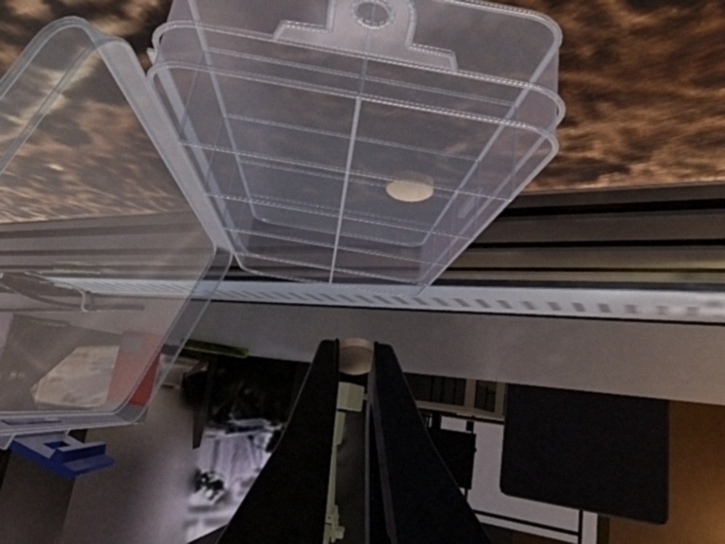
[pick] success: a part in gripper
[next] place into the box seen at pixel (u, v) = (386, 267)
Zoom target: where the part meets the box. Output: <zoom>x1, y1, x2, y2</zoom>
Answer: <zoom>230, 170, 480, 420</zoom>
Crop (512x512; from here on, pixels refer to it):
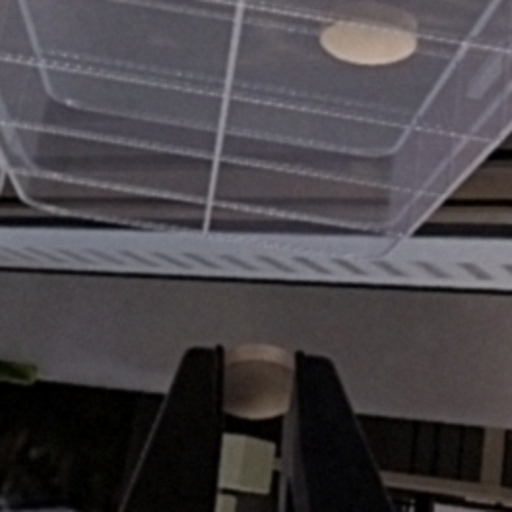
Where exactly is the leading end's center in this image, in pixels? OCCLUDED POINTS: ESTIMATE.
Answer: [255, 366]
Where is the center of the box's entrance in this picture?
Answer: [320, 198]
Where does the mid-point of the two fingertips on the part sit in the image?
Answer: [255, 374]
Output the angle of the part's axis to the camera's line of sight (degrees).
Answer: 51.5
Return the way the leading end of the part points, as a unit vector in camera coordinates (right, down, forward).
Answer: [0.00, -0.69, 0.72]
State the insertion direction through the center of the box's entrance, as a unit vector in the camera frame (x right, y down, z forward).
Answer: [0.14, -0.96, 0.24]
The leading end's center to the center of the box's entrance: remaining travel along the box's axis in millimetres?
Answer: 25.9 mm
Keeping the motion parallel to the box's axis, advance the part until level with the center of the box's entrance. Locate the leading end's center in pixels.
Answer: [283, 173]
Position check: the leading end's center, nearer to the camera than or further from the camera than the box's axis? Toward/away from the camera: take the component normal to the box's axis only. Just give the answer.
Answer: Nearer
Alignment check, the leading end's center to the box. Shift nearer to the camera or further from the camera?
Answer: Further
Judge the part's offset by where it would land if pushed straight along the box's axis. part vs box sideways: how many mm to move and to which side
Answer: 5.5 mm, right
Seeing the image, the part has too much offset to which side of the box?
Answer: The left
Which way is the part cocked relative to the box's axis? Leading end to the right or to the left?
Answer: Left
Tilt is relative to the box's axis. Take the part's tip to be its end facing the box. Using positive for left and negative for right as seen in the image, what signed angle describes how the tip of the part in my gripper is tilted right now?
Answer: 6.8°
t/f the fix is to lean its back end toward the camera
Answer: false
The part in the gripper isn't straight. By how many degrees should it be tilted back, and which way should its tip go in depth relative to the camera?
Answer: 32.7°, tip toward the camera
